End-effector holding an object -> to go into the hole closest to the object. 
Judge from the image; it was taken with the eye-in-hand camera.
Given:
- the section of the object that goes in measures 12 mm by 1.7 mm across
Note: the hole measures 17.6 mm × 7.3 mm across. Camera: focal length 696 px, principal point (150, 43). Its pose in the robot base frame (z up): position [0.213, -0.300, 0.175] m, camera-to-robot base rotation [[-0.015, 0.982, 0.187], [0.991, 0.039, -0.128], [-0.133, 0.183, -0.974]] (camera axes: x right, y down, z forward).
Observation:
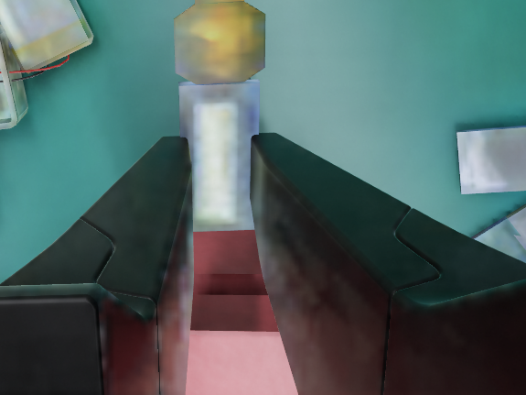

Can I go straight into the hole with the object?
Not yet. Swing the object's back end 10 degrees further from the camera, pivoting on its leading end. Roll it 7 degrees clockwise, as seen from its back end. Shift the object 12.3 mm further from the camera. Then slide it straight in.
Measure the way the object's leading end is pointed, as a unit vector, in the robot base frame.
[0.98, 0.03, -0.17]
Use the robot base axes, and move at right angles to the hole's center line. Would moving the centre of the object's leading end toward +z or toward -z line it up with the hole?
-z
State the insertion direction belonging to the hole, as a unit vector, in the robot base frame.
[1.00, 0.07, 0.00]
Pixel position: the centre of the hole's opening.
(221, 284)
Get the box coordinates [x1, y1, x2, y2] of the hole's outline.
[171, 273, 271, 295]
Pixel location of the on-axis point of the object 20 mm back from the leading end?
(218, 116)
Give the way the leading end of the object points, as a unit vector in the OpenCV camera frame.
[0.04, 0.94, 0.35]
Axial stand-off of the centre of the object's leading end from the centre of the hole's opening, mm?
16.6 mm
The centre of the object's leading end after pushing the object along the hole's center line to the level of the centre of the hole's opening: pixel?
(223, 323)
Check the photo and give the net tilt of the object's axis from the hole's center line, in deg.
10
